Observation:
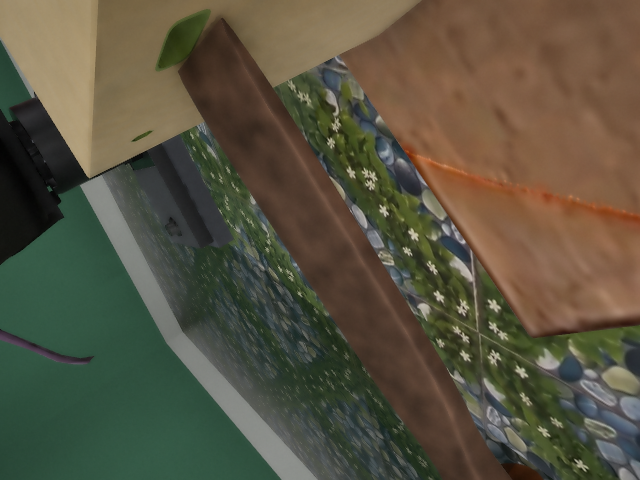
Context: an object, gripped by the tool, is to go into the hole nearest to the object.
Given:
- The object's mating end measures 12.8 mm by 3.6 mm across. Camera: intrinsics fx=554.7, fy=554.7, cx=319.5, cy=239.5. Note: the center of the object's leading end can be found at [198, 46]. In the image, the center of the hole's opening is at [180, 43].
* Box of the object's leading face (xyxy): [176, 16, 224, 71]
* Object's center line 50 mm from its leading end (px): [411, 381]
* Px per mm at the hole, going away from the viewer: 2.4
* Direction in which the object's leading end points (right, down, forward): [-0.53, -0.83, -0.16]
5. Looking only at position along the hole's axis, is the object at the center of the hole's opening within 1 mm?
Yes
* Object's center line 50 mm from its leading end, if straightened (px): [393, 393]
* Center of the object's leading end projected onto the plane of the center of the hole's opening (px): [194, 39]
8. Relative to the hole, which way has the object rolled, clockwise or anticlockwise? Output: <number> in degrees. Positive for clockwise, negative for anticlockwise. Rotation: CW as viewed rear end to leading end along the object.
16
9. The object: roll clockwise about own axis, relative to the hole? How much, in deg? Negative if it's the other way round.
16
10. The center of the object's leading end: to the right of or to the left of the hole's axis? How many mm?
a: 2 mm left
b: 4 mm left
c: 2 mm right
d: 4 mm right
c
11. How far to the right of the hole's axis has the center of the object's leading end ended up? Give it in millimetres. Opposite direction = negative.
2
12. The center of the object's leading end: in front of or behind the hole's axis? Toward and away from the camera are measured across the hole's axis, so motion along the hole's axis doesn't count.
Behind
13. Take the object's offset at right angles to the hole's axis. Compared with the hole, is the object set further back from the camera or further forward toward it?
Further back
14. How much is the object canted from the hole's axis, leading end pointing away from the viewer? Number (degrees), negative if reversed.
0
